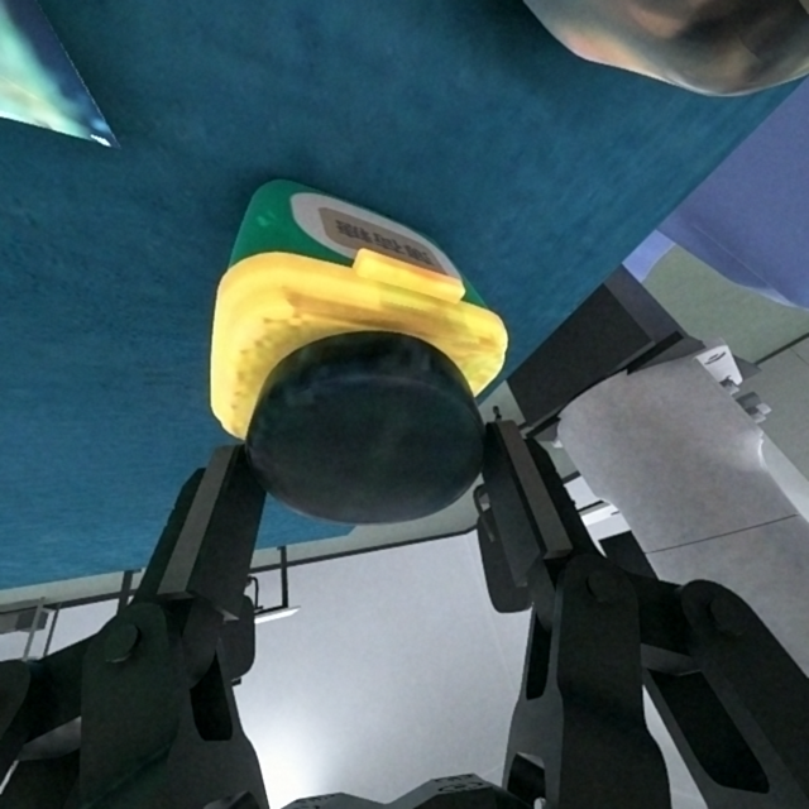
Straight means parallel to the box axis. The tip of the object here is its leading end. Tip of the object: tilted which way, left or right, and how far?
7° to the right
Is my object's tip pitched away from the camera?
Yes.
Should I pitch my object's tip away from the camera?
No.
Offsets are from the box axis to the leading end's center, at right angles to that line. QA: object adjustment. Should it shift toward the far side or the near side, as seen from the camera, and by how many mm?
Far side, 3.3 mm
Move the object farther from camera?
Yes
